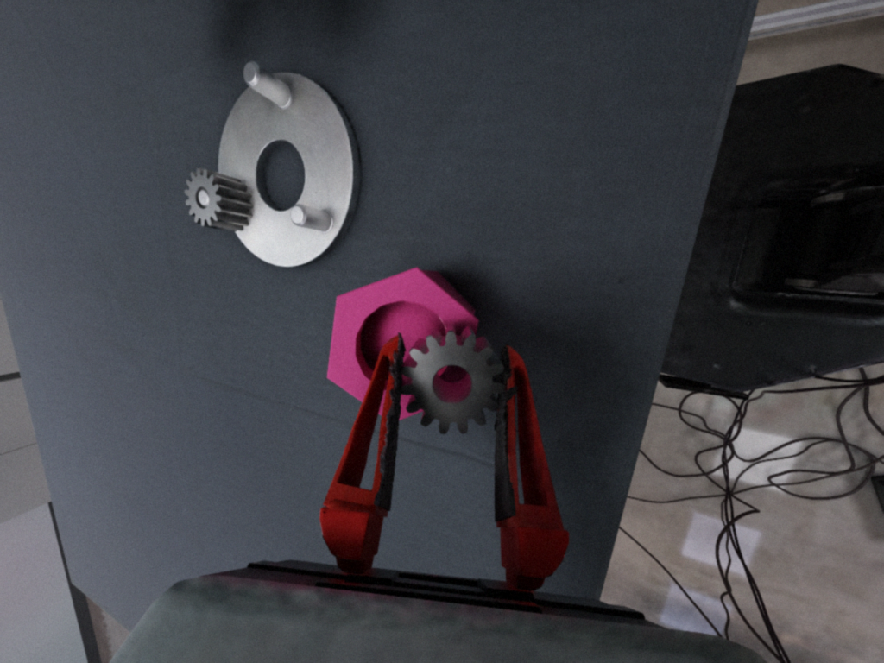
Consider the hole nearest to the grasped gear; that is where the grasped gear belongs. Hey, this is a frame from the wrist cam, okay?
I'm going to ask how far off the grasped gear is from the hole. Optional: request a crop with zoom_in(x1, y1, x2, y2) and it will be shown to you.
zoom_in(340, 250, 650, 560)
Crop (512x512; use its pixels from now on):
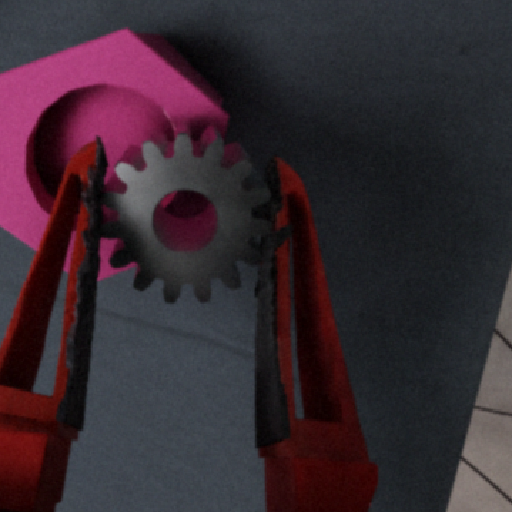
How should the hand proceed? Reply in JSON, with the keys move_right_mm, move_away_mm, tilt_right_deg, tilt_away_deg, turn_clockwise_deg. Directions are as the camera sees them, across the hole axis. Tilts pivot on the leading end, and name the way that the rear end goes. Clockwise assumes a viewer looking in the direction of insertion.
{"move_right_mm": -20.0, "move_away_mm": -13.3, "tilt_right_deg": 8, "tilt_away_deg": 4, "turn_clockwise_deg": 0}
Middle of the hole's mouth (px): (105, 162)
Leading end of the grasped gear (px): (184, 193)
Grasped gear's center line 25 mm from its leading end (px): (185, 220)
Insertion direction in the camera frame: [-0.12, -0.17, 0.98]
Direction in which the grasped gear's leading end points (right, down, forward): [0.03, -0.14, 0.99]
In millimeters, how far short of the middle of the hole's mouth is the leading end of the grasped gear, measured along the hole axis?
Unclear from nearly end-on: about 3 to 18 mm. A side view would settle it.
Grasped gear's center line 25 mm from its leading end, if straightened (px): (201, 223)
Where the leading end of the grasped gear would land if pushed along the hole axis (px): (180, 185)
